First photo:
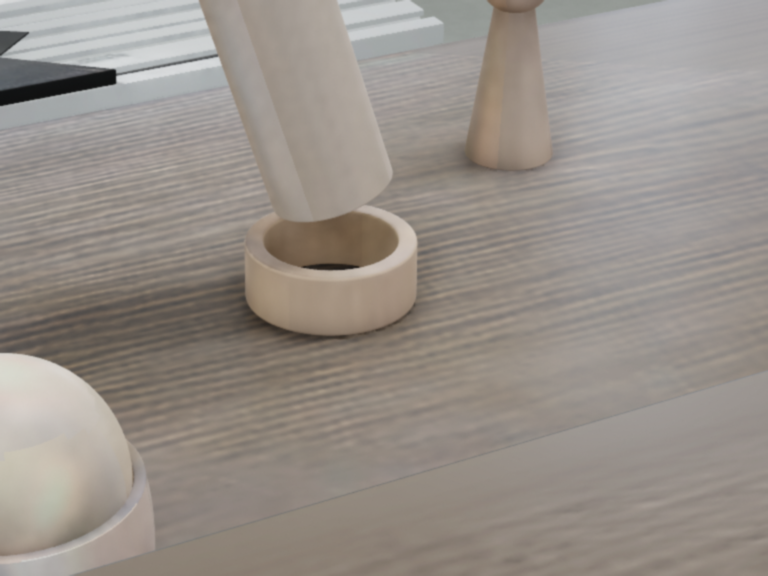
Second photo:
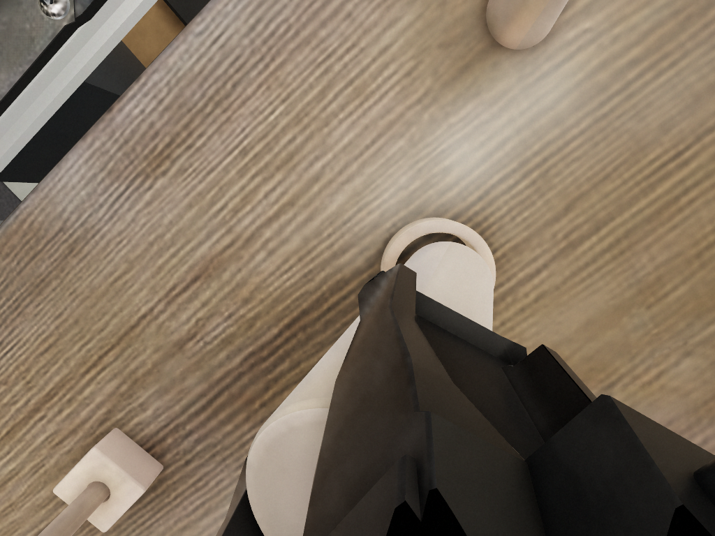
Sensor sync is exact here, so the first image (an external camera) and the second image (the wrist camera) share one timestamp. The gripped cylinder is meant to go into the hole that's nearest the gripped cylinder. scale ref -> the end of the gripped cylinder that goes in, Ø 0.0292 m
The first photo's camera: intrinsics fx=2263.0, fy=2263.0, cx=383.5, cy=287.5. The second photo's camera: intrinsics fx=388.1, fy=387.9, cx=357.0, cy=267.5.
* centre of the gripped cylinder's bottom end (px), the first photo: x=332, y=190
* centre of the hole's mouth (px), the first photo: x=330, y=238
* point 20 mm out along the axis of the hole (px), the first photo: x=330, y=160
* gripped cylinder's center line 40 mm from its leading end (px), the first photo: x=280, y=37
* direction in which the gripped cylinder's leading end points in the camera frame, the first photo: [0.28, 0.84, 0.47]
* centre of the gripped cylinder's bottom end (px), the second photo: x=445, y=285
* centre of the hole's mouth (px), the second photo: x=438, y=277
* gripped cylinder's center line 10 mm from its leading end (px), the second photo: x=441, y=295
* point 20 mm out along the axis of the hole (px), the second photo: x=448, y=290
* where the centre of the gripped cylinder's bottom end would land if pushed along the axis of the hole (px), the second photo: x=439, y=277
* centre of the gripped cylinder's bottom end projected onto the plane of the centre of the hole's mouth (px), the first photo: x=332, y=238
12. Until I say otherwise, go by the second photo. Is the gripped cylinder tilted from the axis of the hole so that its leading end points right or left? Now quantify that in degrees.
right, 16.4°
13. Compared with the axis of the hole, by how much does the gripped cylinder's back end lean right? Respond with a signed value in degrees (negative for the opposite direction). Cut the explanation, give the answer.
-16.4
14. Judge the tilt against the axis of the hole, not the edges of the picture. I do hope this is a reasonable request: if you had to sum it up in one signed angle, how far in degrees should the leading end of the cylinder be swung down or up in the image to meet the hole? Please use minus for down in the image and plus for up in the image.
-4.8°
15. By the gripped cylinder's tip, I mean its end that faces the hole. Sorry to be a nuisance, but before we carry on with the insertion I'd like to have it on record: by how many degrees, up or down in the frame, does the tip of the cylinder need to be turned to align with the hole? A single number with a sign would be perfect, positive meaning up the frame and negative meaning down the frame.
-4.8°
